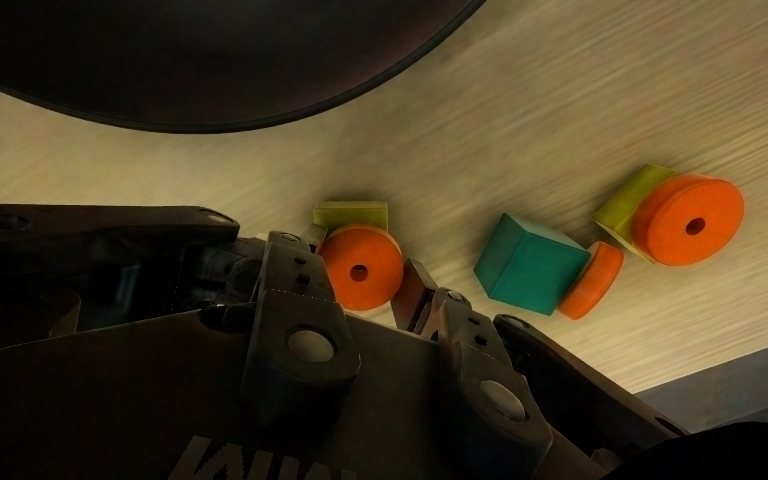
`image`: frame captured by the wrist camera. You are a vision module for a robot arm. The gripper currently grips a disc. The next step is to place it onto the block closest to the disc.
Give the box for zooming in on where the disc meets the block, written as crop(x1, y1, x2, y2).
crop(290, 180, 450, 340)
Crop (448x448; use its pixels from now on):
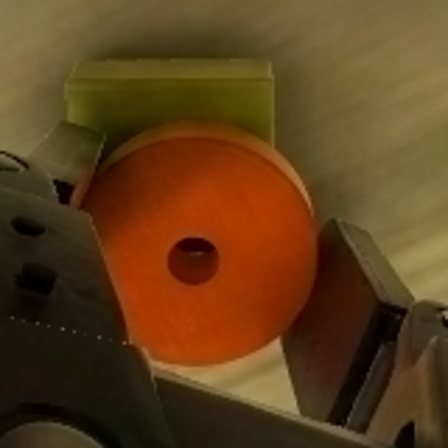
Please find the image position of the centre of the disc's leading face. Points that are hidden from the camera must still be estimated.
(196, 232)
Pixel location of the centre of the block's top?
(173, 172)
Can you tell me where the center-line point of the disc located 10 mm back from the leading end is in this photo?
(194, 259)
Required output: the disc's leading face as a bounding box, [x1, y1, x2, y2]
[78, 119, 313, 335]
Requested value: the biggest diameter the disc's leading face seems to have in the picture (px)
235
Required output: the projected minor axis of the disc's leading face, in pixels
216
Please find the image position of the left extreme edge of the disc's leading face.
(78, 219)
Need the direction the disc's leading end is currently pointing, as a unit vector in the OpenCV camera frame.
[-0.03, -0.33, 0.94]
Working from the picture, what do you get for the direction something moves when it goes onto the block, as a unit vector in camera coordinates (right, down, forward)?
[-0.03, -0.41, 0.91]
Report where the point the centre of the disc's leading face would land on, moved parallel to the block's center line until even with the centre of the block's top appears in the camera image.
(197, 221)
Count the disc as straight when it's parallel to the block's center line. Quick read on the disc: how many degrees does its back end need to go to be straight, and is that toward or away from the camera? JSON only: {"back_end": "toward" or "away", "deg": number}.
{"back_end": "away", "deg": 5}
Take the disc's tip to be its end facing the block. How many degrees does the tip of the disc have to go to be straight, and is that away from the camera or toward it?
5°, toward the camera
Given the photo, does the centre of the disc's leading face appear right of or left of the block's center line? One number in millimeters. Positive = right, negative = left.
4.7
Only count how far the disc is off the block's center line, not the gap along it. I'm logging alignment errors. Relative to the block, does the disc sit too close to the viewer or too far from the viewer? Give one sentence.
It sits too far from the viewer.
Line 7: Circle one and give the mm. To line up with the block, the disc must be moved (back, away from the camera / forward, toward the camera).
Forward, toward the camera, 8.1 mm
